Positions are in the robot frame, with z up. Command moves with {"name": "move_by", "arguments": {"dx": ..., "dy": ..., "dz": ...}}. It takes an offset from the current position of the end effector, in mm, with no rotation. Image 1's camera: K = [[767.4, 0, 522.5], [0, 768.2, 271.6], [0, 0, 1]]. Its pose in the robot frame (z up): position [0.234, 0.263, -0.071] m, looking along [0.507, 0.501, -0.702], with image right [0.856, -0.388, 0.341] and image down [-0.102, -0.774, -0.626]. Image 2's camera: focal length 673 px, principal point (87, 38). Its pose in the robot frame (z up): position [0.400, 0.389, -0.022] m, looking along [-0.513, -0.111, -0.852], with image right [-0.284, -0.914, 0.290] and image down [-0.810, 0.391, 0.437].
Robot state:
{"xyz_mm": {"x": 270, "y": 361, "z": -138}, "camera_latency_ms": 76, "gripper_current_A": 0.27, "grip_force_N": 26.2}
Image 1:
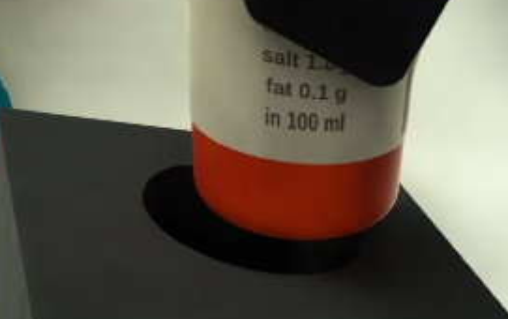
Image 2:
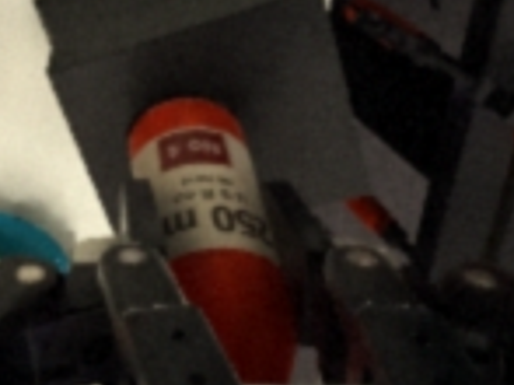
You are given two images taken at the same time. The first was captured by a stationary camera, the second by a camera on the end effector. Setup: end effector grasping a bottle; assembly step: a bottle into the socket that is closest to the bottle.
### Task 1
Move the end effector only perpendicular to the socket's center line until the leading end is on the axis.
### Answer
{"name": "move_by", "arguments": {"dx": -6, "dy": 1, "dz": 1}}
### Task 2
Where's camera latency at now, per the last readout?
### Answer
76 ms
